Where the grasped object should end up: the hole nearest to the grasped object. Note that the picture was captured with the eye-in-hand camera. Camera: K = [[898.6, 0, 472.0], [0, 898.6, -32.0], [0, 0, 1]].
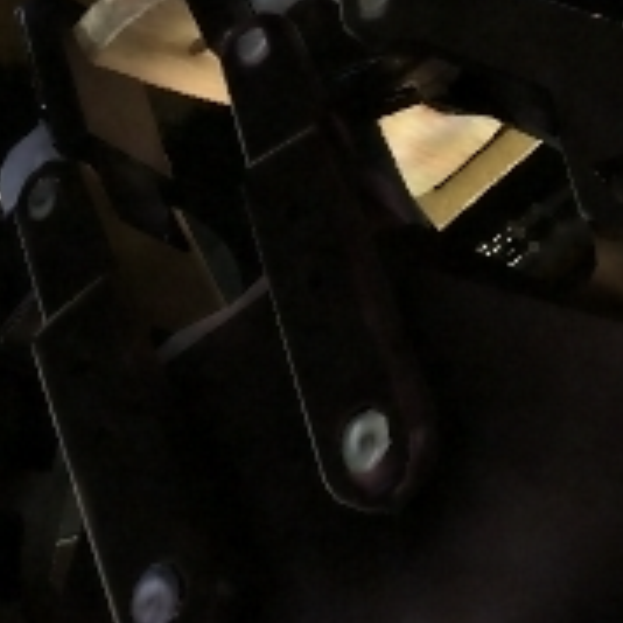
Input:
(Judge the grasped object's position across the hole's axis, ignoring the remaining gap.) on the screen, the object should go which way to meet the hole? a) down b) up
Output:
b

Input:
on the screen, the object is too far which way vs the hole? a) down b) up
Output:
a

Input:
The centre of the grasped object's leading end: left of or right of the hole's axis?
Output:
Left

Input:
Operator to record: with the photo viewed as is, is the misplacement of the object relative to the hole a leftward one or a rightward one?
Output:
Leftward

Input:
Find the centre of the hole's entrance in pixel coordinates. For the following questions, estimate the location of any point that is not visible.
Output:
(470, 147)

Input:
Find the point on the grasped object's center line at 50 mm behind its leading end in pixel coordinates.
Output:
(439, 145)

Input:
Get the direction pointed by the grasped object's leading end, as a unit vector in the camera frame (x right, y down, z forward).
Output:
[0.20, 0.29, 0.94]

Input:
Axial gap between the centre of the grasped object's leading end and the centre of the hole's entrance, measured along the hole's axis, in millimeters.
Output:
Hard to tell when looking along the axis: probably 0 to 33 mm. A side view would help.

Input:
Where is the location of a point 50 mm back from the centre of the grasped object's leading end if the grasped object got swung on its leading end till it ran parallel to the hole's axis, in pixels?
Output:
(459, 144)

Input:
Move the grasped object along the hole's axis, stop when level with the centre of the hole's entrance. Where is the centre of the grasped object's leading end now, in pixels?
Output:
(465, 158)

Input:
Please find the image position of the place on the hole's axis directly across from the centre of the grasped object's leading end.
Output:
(469, 145)
